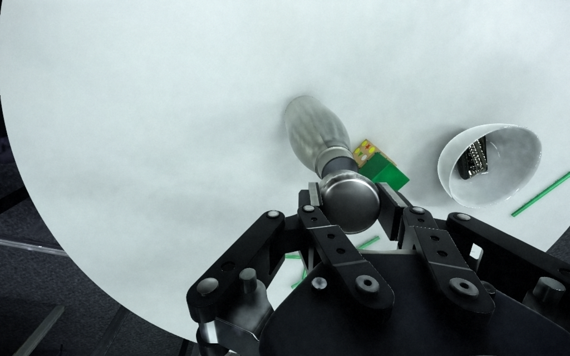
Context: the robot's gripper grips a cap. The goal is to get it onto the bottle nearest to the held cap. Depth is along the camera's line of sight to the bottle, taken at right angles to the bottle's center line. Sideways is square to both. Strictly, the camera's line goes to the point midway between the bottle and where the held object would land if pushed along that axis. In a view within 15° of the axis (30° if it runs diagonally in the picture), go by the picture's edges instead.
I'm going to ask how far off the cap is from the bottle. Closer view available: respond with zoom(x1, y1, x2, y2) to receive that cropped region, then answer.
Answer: zoom(280, 140, 410, 270)
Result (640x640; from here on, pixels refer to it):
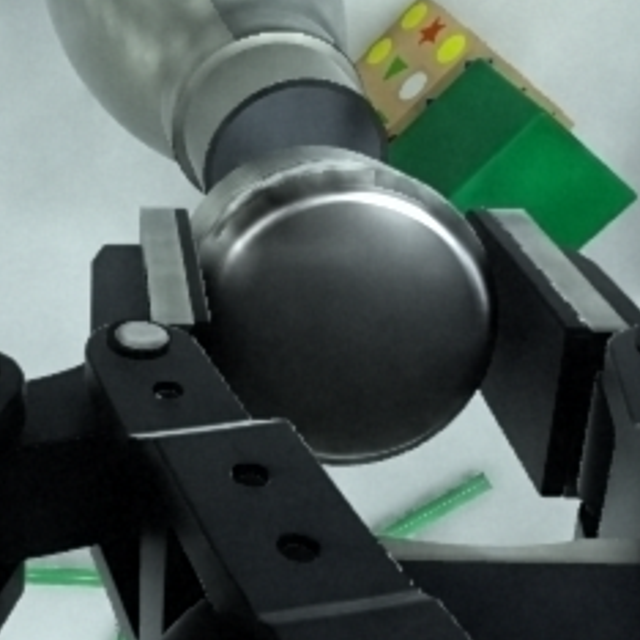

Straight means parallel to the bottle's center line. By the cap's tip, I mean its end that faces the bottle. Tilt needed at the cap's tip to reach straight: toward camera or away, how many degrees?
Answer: Toward, 19°

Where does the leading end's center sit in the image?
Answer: (307, 278)

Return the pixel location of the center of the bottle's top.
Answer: (296, 166)

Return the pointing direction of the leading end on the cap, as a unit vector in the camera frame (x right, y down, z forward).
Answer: [0.05, -0.14, 0.99]

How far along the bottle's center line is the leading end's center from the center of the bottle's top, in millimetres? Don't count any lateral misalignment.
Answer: 32 mm

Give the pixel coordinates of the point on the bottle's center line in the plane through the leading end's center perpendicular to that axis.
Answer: (355, 258)

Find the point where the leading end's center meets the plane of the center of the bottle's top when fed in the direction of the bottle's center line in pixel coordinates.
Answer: (255, 184)
